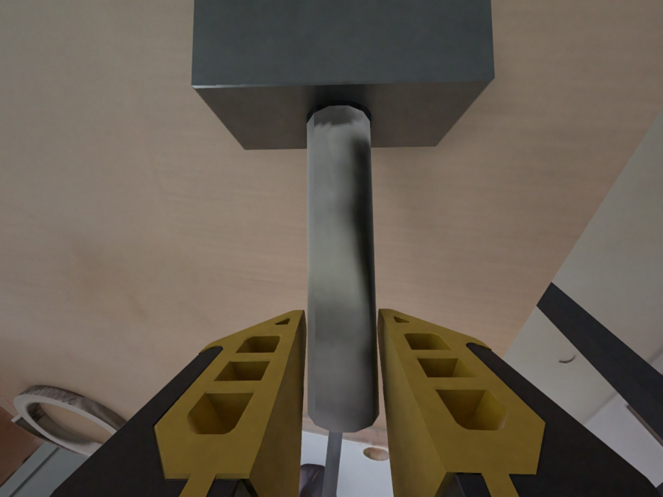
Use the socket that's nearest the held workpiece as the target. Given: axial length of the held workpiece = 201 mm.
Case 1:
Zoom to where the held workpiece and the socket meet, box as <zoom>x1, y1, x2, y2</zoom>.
<zoom>150, 60, 450, 360</zoom>
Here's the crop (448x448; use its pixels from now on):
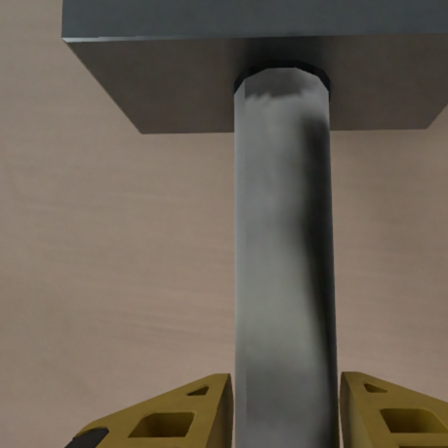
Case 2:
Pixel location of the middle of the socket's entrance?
(282, 94)
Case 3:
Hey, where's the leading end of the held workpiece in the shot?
(281, 100)
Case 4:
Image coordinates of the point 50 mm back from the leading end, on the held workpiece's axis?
(281, 272)
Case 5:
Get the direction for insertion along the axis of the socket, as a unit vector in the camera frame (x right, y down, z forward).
[0.00, -1.00, 0.06]
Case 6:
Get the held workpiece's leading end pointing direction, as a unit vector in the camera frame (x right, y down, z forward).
[0.00, -0.99, 0.11]
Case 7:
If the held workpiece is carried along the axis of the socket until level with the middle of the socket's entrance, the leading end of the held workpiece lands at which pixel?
(281, 98)
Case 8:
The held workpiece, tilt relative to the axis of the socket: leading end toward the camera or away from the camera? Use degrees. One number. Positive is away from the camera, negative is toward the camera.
3
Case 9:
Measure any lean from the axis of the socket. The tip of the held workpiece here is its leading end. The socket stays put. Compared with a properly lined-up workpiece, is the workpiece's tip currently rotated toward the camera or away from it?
The tip is rotated 3° away from the camera.
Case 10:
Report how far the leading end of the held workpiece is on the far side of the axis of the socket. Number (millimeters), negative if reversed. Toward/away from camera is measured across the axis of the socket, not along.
1.6
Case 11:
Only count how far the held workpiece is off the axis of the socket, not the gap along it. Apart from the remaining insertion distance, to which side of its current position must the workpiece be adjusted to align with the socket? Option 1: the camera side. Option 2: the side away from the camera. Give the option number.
1
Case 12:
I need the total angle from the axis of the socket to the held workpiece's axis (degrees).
3°
